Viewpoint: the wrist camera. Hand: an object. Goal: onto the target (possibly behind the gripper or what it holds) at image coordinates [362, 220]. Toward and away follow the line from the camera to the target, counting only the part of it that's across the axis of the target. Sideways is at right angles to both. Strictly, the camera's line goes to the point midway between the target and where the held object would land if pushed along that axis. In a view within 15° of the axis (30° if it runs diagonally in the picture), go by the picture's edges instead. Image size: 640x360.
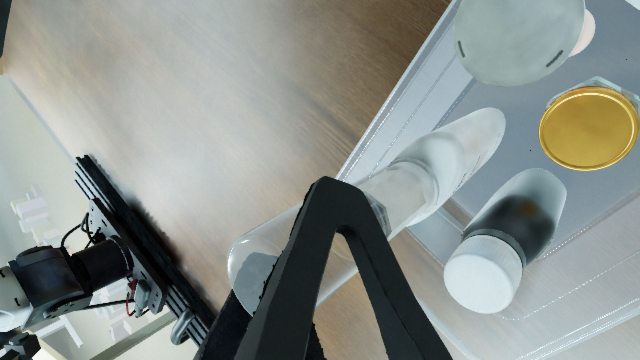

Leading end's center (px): (347, 223)
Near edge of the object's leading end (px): (375, 203)
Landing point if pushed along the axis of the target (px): (363, 212)
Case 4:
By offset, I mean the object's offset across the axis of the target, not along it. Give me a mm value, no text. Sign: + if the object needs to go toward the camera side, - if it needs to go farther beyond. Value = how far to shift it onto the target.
-3.0
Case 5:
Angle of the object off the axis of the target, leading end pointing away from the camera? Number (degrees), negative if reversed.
0
